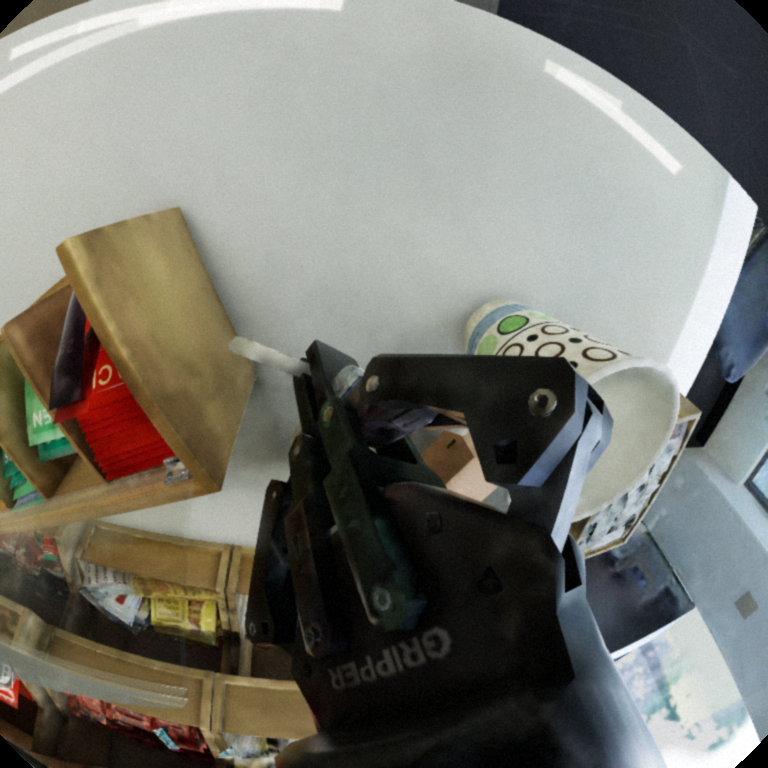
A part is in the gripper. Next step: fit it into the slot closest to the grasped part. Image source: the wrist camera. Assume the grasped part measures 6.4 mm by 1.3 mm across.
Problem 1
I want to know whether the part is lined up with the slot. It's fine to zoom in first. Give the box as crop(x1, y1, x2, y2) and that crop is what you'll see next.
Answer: crop(410, 380, 510, 480)
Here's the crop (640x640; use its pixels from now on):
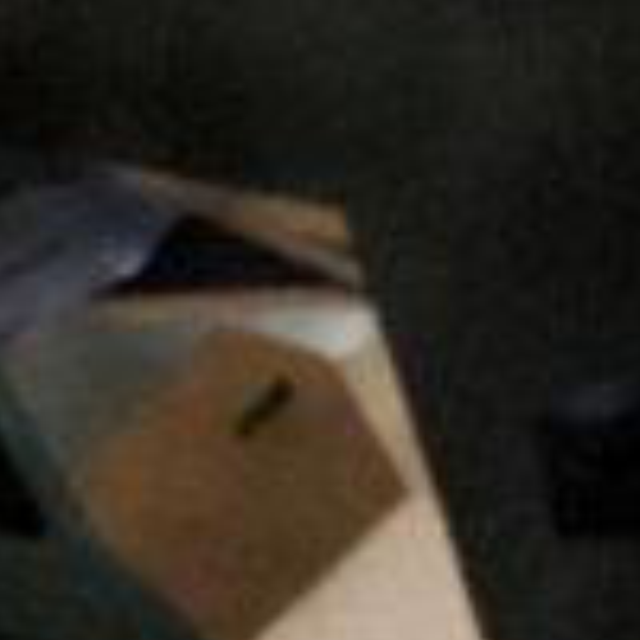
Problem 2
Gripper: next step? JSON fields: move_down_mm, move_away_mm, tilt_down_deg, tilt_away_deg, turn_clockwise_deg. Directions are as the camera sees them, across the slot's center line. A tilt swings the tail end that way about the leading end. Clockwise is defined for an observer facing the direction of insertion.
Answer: {"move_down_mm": 9.7, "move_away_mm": 9.7, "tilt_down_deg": 0, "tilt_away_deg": 5, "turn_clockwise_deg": 8}
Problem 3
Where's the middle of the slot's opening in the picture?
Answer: (263, 409)
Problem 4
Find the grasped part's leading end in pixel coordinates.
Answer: (365, 332)
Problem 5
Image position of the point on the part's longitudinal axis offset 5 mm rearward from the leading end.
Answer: (335, 321)
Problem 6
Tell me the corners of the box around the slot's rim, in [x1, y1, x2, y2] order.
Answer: [232, 373, 294, 444]
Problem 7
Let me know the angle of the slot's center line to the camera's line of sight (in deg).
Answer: 42
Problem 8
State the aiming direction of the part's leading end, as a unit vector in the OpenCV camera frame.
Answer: [0.71, 0.30, 0.64]
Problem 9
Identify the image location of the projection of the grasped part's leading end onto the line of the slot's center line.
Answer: (255, 406)
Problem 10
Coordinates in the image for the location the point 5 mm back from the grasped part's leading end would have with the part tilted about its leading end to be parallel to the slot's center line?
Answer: (331, 320)
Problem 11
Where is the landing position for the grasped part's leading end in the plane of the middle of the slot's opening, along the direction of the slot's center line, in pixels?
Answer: (373, 335)
